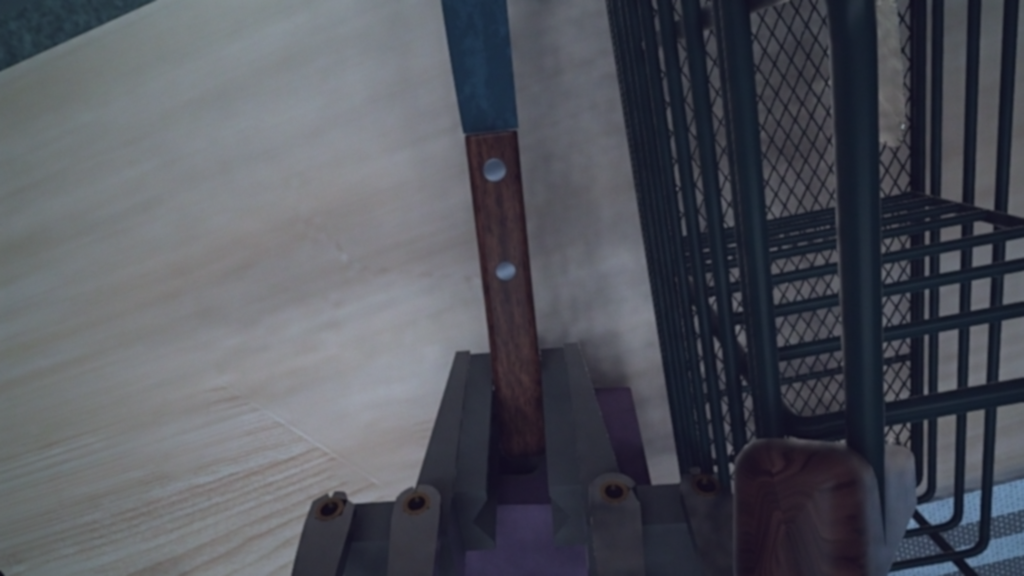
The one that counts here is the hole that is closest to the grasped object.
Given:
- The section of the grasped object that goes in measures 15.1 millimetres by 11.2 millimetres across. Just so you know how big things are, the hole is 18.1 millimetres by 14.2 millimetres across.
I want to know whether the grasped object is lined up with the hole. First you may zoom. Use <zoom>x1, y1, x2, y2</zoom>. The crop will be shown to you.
<zoom>370, 270, 610, 510</zoom>
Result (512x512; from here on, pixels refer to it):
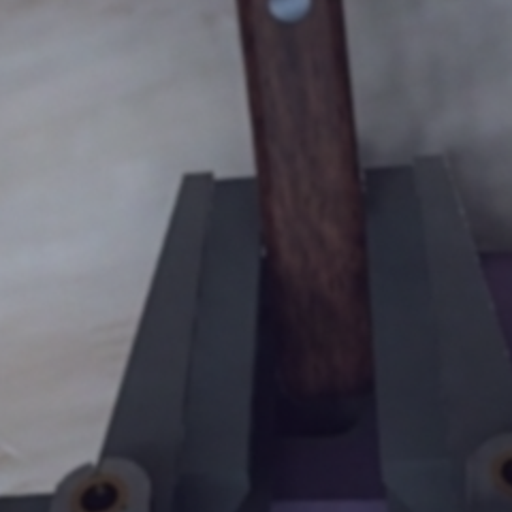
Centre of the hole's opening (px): [298, 407]
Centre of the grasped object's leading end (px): [332, 389]
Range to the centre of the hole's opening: 18.7 cm
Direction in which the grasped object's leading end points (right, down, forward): [0.10, 0.94, 0.34]
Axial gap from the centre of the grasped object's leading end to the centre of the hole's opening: 0.9 mm
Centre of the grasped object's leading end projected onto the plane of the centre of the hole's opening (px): [332, 394]

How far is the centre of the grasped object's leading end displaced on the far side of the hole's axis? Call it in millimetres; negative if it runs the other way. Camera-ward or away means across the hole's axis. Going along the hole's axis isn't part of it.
2.3

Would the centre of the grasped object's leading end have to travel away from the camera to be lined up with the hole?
No

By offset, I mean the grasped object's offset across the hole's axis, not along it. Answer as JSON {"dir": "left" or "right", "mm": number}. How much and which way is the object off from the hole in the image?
{"dir": "right", "mm": 5.3}

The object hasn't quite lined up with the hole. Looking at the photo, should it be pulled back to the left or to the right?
It should be pulled back to the left.

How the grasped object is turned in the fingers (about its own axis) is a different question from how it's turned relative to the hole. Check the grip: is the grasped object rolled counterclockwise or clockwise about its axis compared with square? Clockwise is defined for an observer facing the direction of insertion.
Counterclockwise

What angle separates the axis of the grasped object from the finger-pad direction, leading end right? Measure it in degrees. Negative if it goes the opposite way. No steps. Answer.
0

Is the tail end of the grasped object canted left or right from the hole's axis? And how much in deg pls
Left, 1°

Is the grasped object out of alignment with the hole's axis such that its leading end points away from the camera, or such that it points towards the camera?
Away

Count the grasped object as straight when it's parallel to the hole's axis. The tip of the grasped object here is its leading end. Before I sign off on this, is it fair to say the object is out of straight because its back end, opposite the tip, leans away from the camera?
No
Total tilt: 2°
